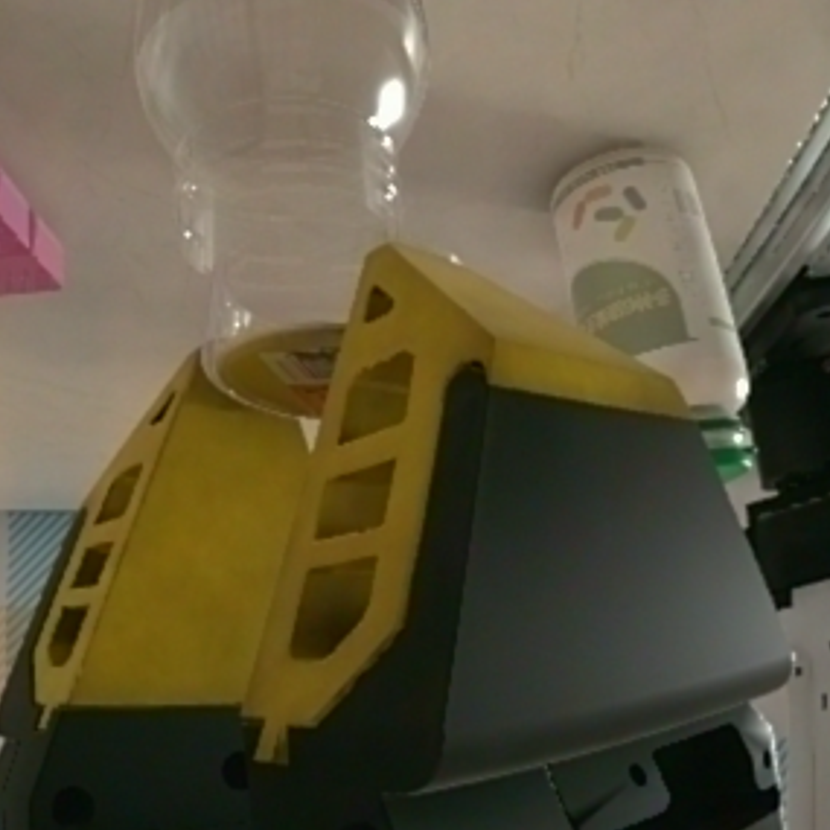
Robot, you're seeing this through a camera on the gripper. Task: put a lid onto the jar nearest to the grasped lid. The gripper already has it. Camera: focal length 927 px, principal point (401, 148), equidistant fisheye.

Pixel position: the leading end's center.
(342, 287)
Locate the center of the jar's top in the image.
(288, 244)
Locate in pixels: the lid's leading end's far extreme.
(342, 341)
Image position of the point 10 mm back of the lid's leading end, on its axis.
(338, 348)
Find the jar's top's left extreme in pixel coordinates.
(177, 249)
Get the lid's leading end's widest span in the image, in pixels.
260 px
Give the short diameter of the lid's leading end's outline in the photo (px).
122 px
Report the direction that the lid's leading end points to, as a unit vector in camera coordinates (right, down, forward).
[0.03, -0.80, 0.59]
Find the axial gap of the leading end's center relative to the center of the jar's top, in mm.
6.1 mm
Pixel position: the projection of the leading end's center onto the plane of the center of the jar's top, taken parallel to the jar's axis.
(340, 251)
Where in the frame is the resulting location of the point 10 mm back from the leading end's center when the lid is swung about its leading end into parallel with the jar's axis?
(347, 349)
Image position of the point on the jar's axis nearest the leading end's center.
(289, 280)
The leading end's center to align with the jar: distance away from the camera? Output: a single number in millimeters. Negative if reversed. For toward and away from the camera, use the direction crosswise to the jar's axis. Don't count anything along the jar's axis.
-3.2
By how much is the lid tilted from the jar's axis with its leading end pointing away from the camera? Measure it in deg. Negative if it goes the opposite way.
2.2
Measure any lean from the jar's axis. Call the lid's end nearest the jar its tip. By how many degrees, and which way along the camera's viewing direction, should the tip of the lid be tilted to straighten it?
2.2° toward the camera
